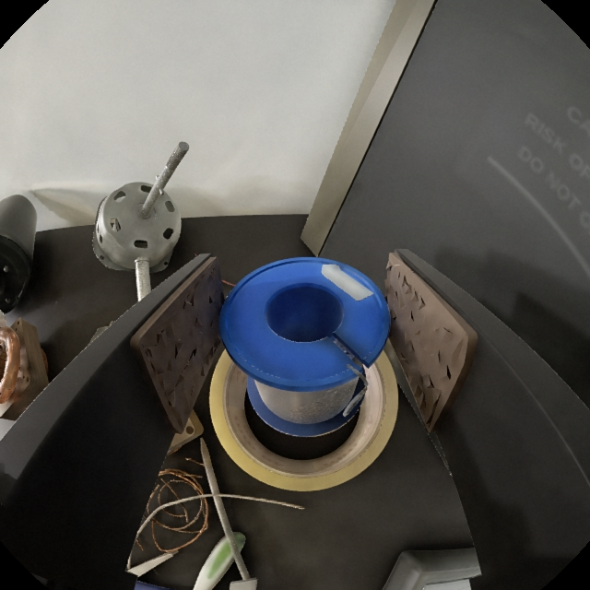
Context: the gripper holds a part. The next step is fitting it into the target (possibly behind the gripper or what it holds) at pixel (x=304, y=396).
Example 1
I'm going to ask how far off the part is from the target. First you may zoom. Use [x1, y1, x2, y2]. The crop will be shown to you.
[140, 260, 430, 550]
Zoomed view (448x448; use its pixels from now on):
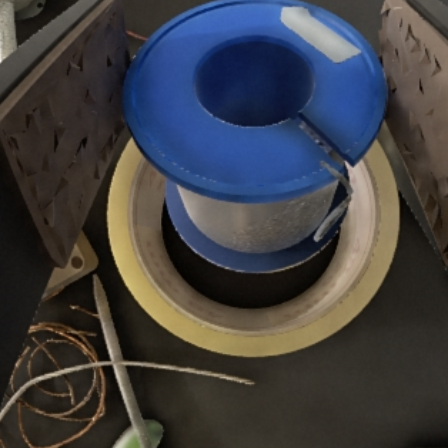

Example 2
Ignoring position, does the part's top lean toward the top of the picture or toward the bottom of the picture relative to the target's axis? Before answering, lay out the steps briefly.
Leading end at (257, 185)
30 mm back along its center line: (255, 120)
If it were straight, that would be at (262, 164)
The difference has a component of 45.6 px toward the top of the picture
At about 4.69 px/mm, that's 45.6 / 4.69 = 9.7 mm
Its top leans asin(9.7 / 30) = 19° that way, so its leading end points toward the bottom of the picture
Final answer: Up

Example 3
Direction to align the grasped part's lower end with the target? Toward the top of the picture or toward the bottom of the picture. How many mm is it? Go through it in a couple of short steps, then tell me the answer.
Leading end at (257, 185), target at (254, 210)
Gap along the axis ≈ 22.6 mm
Pushed straight in, it lands at (255, 195)
Its miss has a component of 15.6 px toward the top of the picture
Scale that way ≈ 3.03 px/mm
Offset = 15.6 / 3.03 = 5.1 mm
Final answer: Down, 5.1 mm

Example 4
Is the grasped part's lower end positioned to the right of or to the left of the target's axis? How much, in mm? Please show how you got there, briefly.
Leading end at (257, 185), target at (254, 210)
Gap along the axis ≈ 22.6 mm
Pushed straight in, it lands at (255, 195)
Its miss has a component of 1.4 px to the right
Scale that way ≈ 3.12 px/mm
Offset = 1.4 / 3.12 = 0.4 mm
Final answer: Right, 0.4 mm
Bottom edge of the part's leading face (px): (258, 273)
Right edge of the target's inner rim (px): (375, 205)
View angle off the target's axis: 5°
